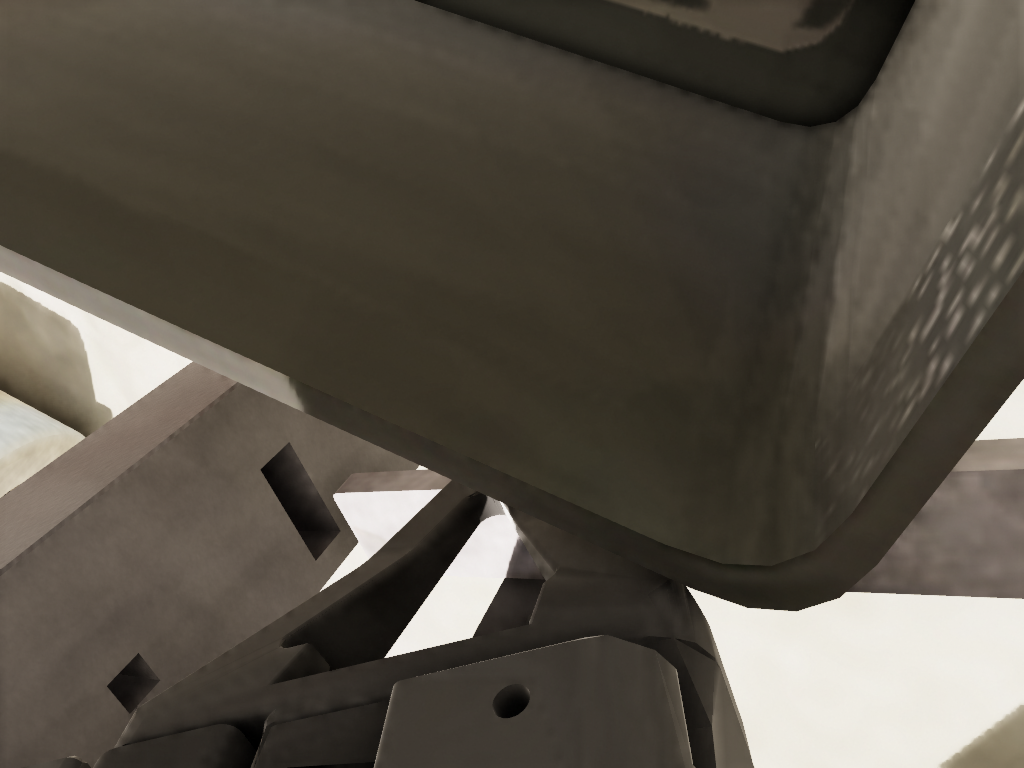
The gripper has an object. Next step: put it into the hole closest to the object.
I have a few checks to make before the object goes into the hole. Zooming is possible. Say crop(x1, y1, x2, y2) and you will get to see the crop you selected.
crop(180, 310, 550, 680)
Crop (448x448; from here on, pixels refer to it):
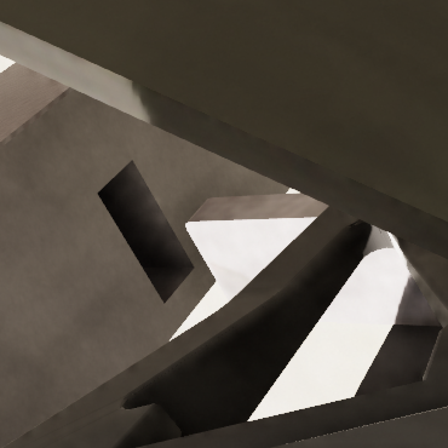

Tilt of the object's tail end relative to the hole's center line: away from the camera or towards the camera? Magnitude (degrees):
1 degree towards

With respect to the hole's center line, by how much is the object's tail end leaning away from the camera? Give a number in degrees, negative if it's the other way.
-1

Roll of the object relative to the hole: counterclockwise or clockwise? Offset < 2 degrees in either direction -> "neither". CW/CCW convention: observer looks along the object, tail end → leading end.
neither

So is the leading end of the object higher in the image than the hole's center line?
no

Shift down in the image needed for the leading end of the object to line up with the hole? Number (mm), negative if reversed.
-5.5

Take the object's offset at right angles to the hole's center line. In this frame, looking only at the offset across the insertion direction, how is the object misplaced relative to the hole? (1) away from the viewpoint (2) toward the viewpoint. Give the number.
1

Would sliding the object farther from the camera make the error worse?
Yes

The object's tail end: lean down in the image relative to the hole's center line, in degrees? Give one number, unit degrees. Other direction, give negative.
0

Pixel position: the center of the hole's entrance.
(148, 232)

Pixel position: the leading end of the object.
(221, 259)

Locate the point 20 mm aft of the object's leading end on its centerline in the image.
(304, 258)

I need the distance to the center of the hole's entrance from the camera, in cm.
19.2 cm

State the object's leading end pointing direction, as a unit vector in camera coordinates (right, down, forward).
[-0.85, 0.10, 0.52]

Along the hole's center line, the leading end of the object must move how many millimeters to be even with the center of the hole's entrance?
17.2 mm

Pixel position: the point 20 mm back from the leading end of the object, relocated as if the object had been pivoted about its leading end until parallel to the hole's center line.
(305, 258)

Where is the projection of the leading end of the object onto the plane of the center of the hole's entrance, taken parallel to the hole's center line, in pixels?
(156, 260)
